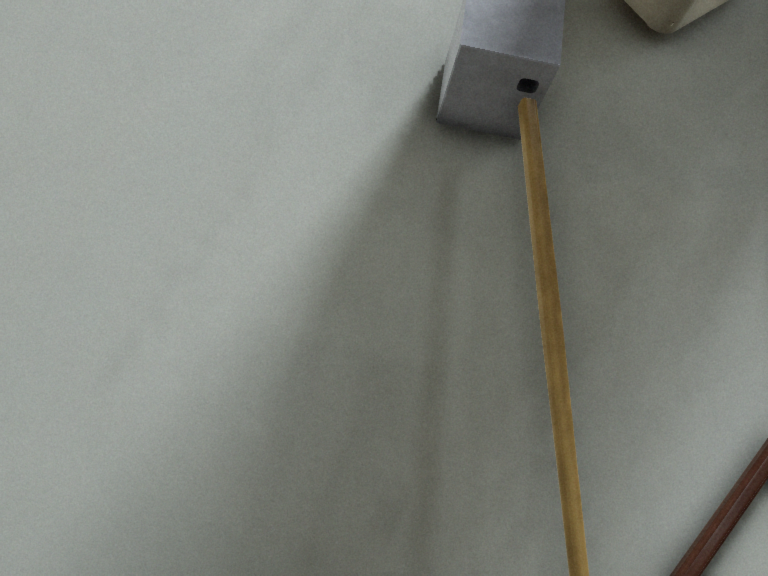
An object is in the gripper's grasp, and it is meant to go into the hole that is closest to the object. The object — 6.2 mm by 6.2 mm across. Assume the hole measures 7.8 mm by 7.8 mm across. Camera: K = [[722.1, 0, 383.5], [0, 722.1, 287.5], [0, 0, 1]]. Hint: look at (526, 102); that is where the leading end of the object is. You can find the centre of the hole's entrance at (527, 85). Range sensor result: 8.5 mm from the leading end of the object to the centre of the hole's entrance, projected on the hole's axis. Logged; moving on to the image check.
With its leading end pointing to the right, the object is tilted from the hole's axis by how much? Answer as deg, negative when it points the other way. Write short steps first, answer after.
Leading end at (526, 102)
50 mm back along its center line: (538, 210)
If it were straight, that would be at (516, 215)
The difference has a component of 21.7 px to the right
At about 2.88 px/mm, that's 21.7 / 2.88 = 7.5 mm
Its rear end leans asin(7.5 / 50) = 9° that way, so its leading end points to the left
So: -9

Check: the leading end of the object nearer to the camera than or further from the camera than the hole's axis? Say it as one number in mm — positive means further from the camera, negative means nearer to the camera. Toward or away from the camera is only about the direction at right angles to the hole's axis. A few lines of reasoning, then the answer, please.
Leading end at (526, 102), hole at (527, 85)
Gap along the axis ≈ 8.5 mm
Pushed straight in, it lands at (528, 85)
Its miss has a component of 0.9 px nearer to the camera
Scale that way ≈ 1.71 px/mm
Offset = 0.9 / 1.71 = 0.5 mm
So: -0.5

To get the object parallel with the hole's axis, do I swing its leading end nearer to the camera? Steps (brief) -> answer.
Leading end at (526, 102)
50 mm back along its center line: (538, 210)
If it were straight, that would be at (516, 215)
The difference has a component of 5.5 px nearer to the camera
At about 1.44 px/mm, that's 5.5 / 1.44 = 3.8 mm
Its rear end leans asin(3.8 / 50) = 4° that way, so its leading end points further from the camera
So: Yes

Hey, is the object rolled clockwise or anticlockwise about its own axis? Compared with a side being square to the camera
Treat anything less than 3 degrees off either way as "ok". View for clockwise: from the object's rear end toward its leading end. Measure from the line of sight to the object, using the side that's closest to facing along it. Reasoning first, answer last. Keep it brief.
Across its leading end, its midline runs from (519, 101) to (534, 103)
Square to the camera, that would run from (518, 104) to (535, 101)
So it's rolled about 26° clockwise
So: Clockwise
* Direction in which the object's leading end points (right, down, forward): [0.01, -0.88, 0.48]
